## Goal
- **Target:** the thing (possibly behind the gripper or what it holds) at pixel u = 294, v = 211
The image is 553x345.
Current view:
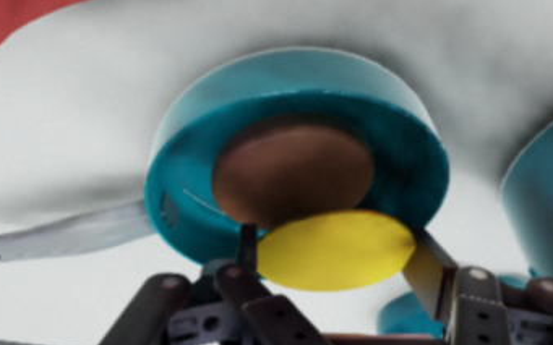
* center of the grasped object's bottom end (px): [331, 254]
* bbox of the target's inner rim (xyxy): [148, 94, 444, 277]
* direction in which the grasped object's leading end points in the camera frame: [0.00, -0.81, 0.58]
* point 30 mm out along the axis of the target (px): [302, 283]
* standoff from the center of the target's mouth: 7.9 mm
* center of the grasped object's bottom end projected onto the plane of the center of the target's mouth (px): [328, 237]
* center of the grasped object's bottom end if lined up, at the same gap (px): [296, 228]
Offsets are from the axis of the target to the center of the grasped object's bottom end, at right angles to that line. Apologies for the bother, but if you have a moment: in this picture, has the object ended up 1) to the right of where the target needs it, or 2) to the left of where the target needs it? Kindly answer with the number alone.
1
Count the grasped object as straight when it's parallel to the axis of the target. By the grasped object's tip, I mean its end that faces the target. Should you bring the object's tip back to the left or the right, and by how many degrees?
The left, 2°
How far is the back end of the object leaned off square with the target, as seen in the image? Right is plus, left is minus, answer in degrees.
-2°
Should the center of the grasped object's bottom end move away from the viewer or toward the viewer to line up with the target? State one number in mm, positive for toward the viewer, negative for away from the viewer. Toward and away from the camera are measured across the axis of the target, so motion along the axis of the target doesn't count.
22.0
